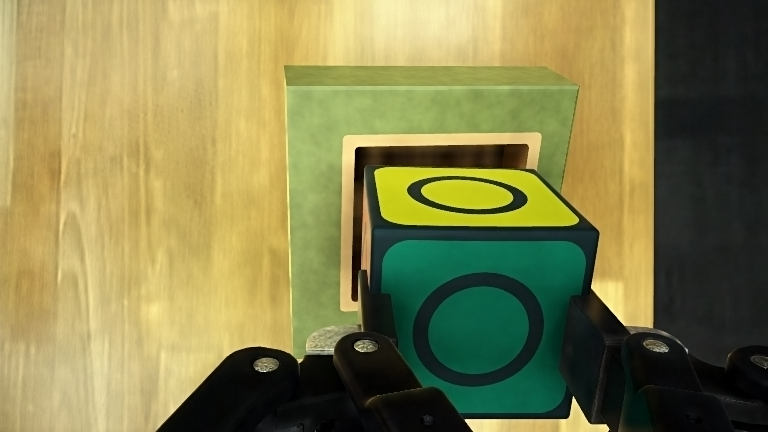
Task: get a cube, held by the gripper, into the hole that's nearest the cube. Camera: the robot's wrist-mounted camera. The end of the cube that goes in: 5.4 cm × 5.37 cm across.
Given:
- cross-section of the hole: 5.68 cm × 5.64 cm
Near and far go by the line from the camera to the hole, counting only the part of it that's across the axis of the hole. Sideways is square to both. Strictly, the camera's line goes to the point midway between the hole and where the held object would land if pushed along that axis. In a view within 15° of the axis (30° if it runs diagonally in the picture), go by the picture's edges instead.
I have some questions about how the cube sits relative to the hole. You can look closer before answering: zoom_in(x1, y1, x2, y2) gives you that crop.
zoom_in(200, 20, 590, 410)
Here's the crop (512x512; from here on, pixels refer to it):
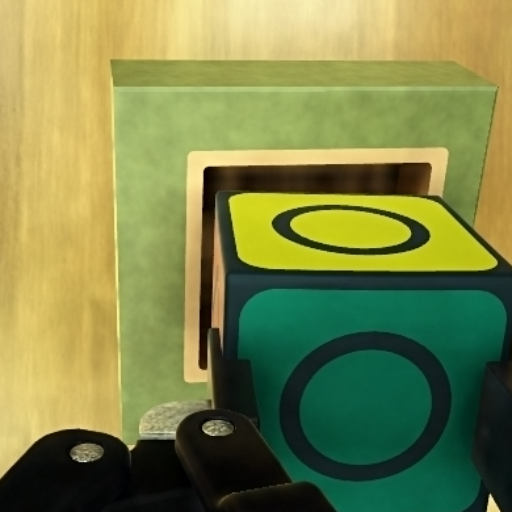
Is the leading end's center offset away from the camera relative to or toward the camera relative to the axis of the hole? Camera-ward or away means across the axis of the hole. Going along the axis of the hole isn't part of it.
Away
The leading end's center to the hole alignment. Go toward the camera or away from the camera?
Toward
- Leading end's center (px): (321, 296)
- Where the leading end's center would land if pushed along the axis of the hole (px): (313, 281)
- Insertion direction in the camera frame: [-0.17, -0.43, 0.89]
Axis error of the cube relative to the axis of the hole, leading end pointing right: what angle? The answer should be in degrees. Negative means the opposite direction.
3
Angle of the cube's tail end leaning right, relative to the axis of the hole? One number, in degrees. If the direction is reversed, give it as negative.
-3
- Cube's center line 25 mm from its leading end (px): (338, 339)
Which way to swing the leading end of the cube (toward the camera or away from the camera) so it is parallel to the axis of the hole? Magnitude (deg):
Toward, 8°
